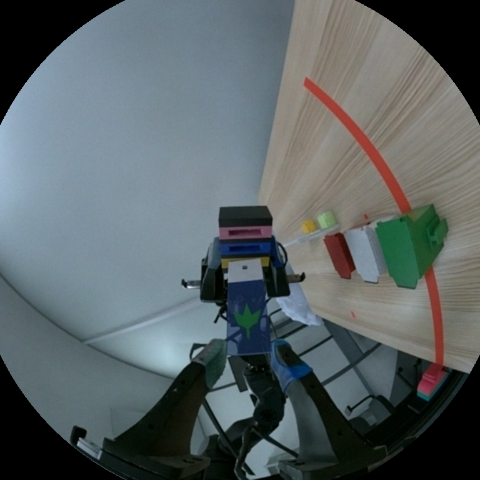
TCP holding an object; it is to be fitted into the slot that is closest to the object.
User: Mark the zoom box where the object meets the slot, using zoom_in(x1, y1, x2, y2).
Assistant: zoom_in(140, 230, 310, 400)
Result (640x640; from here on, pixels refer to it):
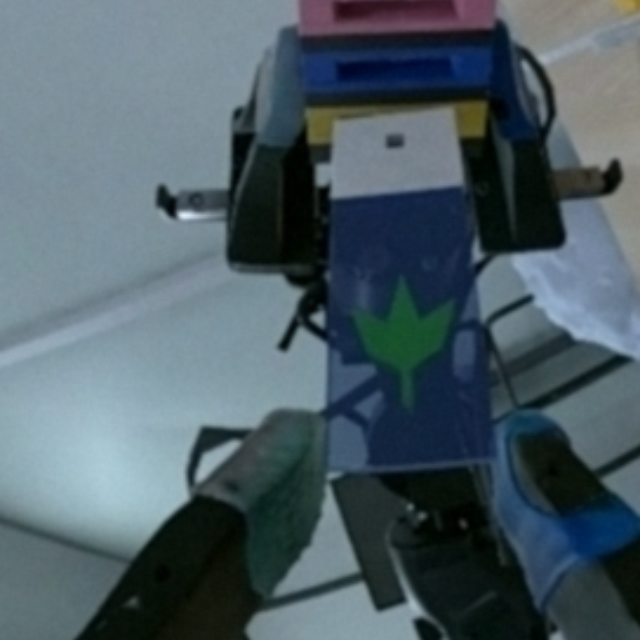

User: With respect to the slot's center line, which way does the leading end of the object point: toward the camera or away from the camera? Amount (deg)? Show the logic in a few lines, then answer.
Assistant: Leading end at [394, 118]
50 mm back along its center line: [404, 323]
If it were straight, that would be at [414, 308]
The difference has a component of 14.9 px away from the camera
At about 3.32 px/mm, that's 14.9 / 3.32 = 4.5 mm
Its rear end leans asin(4.5 / 50) = 5° that way, so its leading end points toward the camera
So: Toward, 5 degrees

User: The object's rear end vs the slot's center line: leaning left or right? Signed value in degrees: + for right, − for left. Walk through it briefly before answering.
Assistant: Leading end at [394, 118]
50 mm back along its center line: [404, 323]
If it were straight, that would be at [414, 308]
The difference has a component of 12.3 px left
At about 6.04 px/mm, that's 12.3 / 6.04 = 2.0 mm
Its rear end leans asin(2.0 / 50) = 2° that way, so its leading end points right
So: -2

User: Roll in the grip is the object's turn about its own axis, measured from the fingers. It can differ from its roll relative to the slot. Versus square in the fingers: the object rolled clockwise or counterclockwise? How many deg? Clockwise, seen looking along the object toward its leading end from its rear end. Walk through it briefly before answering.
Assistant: Across its leading end, its midline runs from [335, 124] to [454, 111]
Square in the fingers, that would run from [334, 120] to [454, 116]
So it's rolled about 6° counterclockwise
So: Counterclockwise, 6 degrees

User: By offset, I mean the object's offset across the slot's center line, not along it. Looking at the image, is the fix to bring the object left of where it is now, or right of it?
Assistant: The fix is to bring it right.

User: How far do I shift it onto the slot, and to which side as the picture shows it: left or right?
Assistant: 2.1 mm to the right

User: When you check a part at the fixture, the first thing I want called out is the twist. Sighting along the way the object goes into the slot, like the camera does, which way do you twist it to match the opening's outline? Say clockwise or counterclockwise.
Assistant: clockwise

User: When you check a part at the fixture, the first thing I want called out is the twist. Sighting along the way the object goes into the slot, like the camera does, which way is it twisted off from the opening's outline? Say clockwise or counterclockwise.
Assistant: counterclockwise

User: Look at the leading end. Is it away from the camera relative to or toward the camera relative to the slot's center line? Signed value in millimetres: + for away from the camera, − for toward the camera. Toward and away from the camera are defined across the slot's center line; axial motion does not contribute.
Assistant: +2.6
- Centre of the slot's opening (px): [398, 69]
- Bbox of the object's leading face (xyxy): [334, 106, 454, 130]
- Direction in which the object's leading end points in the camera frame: [-0.02, -0.61, 0.79]
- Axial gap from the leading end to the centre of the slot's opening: 14.5 mm
